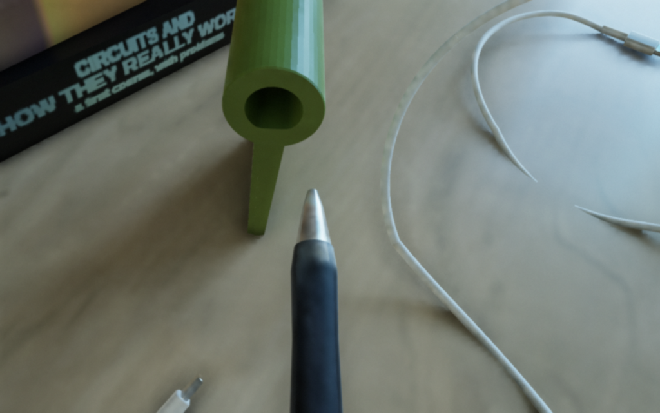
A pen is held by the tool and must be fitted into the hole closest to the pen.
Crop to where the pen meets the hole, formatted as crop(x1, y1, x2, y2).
crop(80, 0, 440, 360)
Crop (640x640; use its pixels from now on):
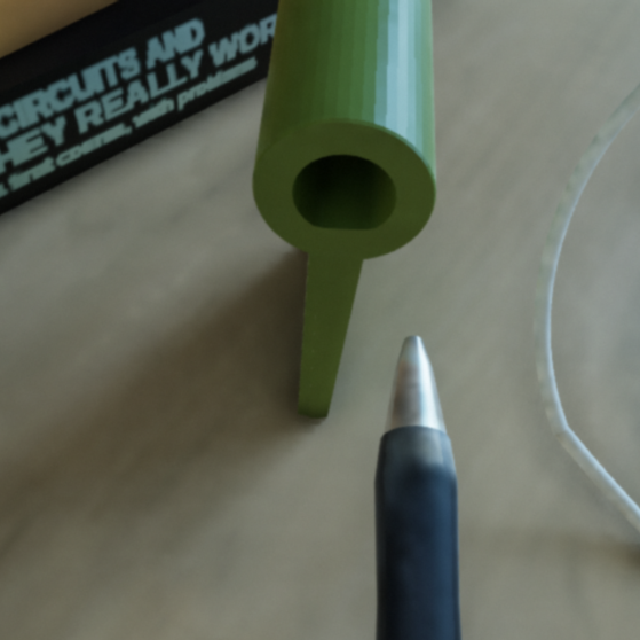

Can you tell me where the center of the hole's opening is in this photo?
(344, 196)

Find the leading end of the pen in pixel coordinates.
(413, 340)

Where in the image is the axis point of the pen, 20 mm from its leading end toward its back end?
(413, 469)

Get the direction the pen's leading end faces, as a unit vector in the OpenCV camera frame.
[-0.01, -0.85, 0.53]

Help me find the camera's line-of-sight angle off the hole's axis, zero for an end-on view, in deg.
41

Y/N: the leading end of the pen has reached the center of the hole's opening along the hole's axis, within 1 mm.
No

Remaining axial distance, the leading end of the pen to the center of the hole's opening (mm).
23.7 mm

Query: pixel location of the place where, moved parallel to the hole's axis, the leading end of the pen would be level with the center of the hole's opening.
(413, 224)

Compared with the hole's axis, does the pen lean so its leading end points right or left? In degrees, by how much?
0 deg

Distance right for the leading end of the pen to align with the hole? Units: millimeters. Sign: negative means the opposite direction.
-10.6

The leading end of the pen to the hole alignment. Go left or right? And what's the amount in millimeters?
10.6 mm left

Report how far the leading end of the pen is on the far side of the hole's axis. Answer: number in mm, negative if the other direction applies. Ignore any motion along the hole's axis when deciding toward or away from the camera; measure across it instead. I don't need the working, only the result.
+5.2

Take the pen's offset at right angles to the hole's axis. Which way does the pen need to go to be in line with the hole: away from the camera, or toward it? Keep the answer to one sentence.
It needs to go toward the camera.

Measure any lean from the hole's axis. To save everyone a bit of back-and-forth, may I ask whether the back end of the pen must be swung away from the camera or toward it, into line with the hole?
Toward

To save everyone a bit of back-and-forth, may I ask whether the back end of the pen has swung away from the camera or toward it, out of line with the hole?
Away
